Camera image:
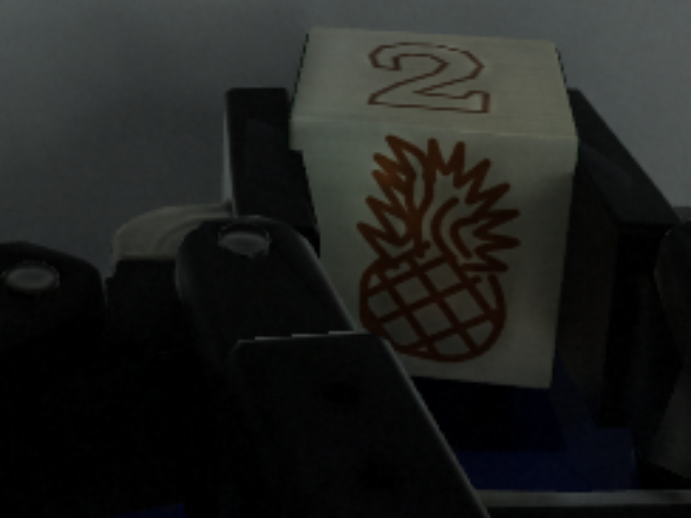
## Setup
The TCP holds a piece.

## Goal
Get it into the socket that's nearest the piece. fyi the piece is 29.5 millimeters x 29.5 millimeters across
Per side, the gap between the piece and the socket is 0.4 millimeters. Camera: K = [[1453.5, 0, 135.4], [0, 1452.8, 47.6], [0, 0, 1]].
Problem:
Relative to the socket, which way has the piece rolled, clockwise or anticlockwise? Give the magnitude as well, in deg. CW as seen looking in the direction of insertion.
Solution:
Clockwise, 7.9 degrees
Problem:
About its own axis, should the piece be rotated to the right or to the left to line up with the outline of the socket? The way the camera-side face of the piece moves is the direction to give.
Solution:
Right
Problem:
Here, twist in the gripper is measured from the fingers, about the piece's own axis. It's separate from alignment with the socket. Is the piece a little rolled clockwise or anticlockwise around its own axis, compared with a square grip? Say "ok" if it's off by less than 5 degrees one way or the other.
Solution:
Clockwise
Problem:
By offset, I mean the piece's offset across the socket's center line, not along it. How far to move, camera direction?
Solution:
2.5 mm toward the camera.
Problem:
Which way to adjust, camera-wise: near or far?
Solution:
Near.
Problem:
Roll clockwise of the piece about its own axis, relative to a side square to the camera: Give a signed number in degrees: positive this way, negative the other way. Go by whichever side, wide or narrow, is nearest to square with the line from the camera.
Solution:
-1.8
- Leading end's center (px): (413, 309)
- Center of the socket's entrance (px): (409, 372)
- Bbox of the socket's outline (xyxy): [274, 305, 570, 452]
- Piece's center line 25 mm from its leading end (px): (428, 113)
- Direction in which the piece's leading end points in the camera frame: [0.00, 0.94, 0.35]
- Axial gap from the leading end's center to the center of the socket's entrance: 7.1 mm
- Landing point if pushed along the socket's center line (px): (411, 361)
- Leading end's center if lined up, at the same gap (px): (412, 320)
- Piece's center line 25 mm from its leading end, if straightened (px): (424, 113)
